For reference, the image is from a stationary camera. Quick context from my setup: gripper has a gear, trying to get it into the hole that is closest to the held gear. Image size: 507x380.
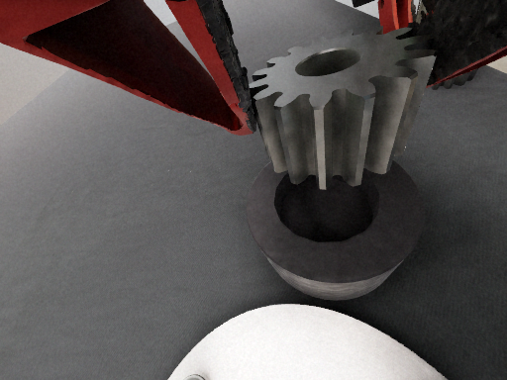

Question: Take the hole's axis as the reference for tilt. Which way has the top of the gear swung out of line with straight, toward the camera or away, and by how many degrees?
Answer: Away from the camera, 3°
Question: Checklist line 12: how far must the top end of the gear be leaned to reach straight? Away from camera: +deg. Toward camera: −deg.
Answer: -3°
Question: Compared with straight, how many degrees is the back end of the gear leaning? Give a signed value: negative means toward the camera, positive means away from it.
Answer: +3°
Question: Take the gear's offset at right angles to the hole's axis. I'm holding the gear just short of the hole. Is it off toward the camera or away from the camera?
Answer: It's off away from the camera.
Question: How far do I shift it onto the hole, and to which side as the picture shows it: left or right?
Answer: 2.4 mm to the left
